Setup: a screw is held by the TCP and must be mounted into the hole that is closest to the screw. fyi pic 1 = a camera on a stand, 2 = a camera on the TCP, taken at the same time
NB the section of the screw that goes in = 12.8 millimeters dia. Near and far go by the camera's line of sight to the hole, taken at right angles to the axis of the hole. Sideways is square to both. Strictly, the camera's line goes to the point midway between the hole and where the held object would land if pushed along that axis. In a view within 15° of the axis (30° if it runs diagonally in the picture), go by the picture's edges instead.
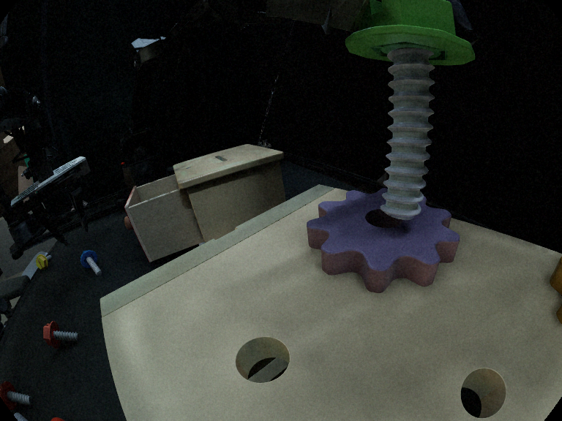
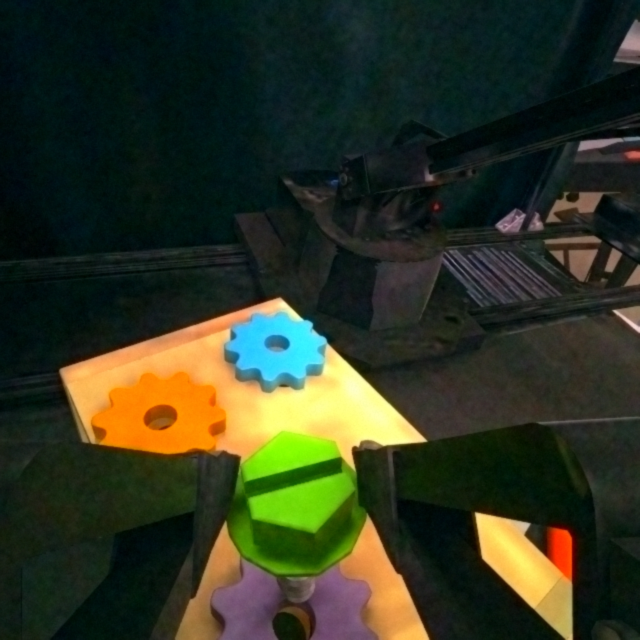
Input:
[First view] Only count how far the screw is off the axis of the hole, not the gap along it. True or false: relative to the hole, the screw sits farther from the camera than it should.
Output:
False
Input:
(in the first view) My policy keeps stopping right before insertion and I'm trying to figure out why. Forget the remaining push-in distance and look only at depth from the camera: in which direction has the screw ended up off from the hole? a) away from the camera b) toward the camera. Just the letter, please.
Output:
b
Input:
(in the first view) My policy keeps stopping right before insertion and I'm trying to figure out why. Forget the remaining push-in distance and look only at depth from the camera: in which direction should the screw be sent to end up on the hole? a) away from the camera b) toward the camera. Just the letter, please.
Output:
a
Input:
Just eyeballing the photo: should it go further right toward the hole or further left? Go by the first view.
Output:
It should go further left.
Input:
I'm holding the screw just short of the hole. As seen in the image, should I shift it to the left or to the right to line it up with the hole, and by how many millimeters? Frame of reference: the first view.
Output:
To the left, 4 mm
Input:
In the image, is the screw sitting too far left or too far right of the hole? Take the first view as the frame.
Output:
Right
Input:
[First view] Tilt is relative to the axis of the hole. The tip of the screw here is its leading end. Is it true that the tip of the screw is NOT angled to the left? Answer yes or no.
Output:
no
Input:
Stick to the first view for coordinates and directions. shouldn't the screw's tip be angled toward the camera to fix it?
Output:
no
